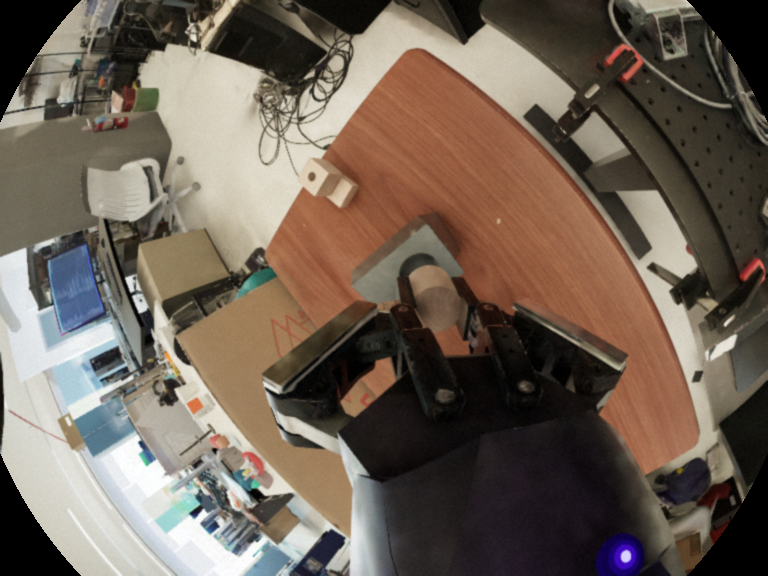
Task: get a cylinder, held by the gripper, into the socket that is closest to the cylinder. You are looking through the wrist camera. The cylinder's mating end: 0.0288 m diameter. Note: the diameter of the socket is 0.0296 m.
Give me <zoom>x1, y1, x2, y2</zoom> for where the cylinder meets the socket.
<zoom>370, 220, 480, 330</zoom>
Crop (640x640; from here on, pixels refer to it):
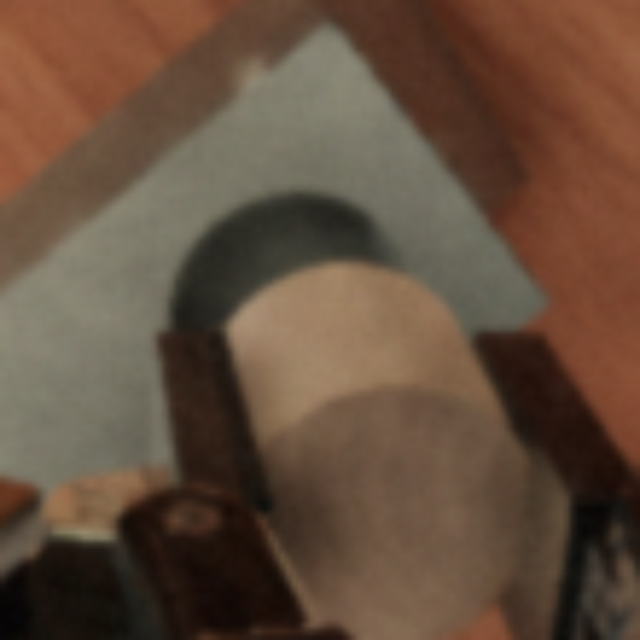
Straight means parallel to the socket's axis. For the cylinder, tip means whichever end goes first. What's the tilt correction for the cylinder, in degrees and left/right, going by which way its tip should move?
4° left
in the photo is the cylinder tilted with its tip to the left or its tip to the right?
right
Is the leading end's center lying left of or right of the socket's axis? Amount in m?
Right, 0.0002 m
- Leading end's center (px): x=339, y=386
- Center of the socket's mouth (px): x=292, y=310
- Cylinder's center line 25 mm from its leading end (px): x=380, y=498
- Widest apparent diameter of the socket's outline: 247 px
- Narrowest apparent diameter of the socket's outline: 225 px
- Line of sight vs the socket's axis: 23°
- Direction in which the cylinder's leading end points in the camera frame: [-0.02, -0.42, 0.91]
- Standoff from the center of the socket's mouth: 0.0237 m
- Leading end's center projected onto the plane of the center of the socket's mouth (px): x=294, y=313
